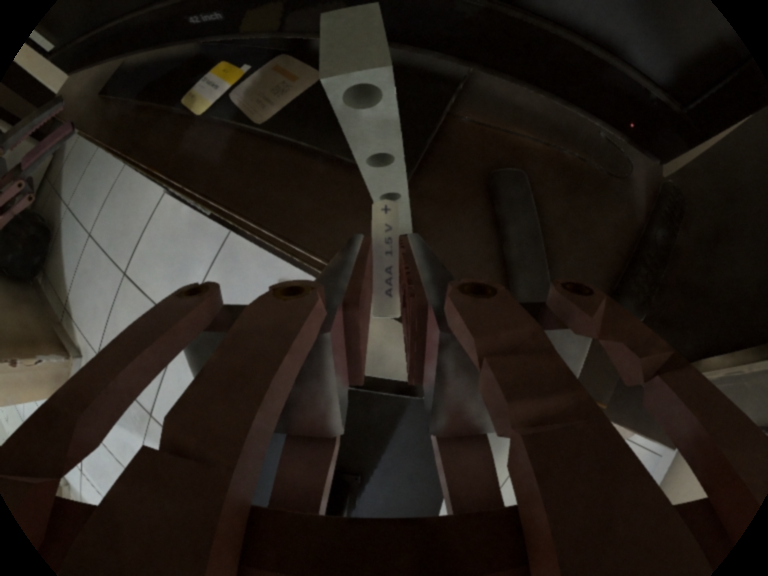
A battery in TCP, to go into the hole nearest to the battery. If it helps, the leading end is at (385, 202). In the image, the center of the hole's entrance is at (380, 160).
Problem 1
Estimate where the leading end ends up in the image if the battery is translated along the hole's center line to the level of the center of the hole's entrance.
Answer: (380, 157)
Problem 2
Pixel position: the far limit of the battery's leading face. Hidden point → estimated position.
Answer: (386, 207)
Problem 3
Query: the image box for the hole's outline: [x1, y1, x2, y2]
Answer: [366, 152, 394, 167]
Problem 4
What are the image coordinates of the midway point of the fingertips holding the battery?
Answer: (385, 263)
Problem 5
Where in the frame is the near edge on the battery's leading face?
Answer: (384, 196)
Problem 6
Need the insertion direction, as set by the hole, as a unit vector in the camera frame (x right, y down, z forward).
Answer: [-0.11, -0.99, 0.11]
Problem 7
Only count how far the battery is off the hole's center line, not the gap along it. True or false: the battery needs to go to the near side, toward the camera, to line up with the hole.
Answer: False
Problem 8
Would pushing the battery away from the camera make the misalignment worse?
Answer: No
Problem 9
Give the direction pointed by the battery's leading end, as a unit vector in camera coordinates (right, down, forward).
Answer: [0.00, -0.99, 0.13]
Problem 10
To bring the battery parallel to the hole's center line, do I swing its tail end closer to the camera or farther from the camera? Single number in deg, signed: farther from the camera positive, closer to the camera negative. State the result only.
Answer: +1.8
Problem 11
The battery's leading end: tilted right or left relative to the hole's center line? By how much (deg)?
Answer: right, 5.9 degrees
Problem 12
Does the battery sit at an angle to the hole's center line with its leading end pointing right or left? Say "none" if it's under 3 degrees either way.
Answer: right
